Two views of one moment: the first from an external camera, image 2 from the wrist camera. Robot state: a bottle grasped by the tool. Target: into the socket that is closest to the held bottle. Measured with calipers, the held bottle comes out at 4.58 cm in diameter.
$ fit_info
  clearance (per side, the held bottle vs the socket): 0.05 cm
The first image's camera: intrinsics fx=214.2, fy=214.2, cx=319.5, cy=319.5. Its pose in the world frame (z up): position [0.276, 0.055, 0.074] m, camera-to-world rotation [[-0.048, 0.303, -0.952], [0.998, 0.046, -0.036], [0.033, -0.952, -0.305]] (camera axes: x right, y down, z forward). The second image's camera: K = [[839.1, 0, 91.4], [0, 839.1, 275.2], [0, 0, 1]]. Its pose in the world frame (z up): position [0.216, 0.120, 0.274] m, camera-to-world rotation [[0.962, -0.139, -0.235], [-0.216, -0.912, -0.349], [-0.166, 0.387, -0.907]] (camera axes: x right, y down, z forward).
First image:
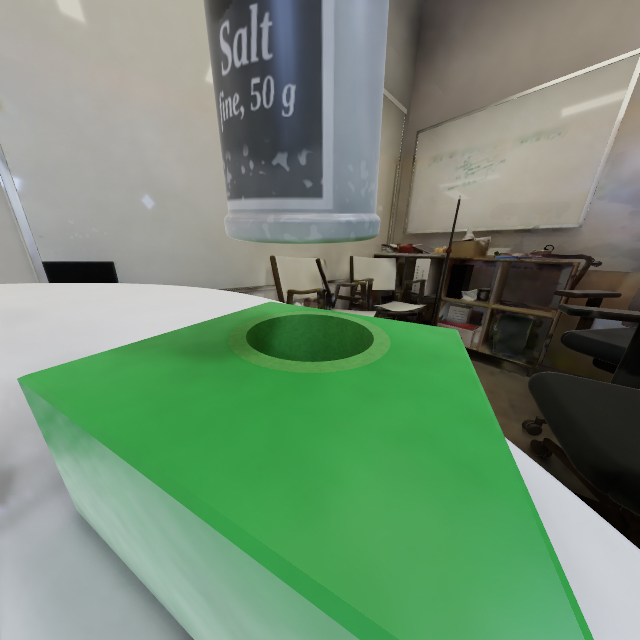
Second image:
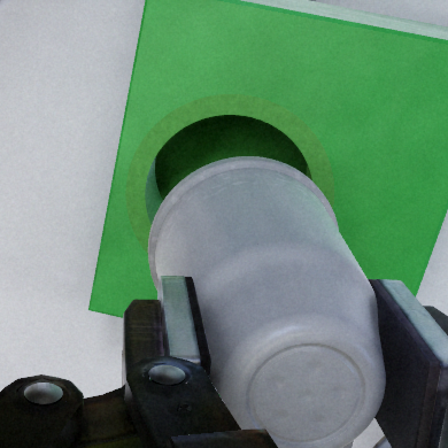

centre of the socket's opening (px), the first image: (310, 331)
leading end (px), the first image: (304, 235)
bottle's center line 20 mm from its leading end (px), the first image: (302, 157)
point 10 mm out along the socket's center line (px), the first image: (311, 306)
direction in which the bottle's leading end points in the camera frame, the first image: [0.00, 0.90, 0.44]
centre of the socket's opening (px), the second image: (227, 197)
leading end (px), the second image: (241, 246)
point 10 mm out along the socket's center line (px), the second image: (227, 208)
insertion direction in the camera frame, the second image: [0.17, -0.39, 0.91]
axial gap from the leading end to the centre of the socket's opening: 33.8 mm
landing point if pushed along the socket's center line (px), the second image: (241, 203)
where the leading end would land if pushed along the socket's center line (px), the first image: (303, 334)
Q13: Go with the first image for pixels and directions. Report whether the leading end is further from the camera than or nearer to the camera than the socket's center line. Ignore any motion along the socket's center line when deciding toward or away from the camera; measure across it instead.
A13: nearer
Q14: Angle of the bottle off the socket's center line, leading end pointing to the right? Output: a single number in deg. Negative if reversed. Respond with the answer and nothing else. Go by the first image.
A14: 2.1
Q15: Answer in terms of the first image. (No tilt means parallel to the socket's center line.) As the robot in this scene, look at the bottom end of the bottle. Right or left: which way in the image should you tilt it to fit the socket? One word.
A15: left
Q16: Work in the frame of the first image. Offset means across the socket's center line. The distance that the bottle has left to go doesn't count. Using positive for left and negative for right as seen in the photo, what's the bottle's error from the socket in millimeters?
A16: +2.7 mm
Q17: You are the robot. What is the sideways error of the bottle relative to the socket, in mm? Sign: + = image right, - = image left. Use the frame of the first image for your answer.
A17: -2.7 mm
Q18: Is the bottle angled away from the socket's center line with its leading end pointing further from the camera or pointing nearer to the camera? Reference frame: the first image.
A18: further
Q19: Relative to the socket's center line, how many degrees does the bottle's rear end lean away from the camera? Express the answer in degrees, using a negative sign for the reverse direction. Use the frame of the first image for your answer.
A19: -8.5
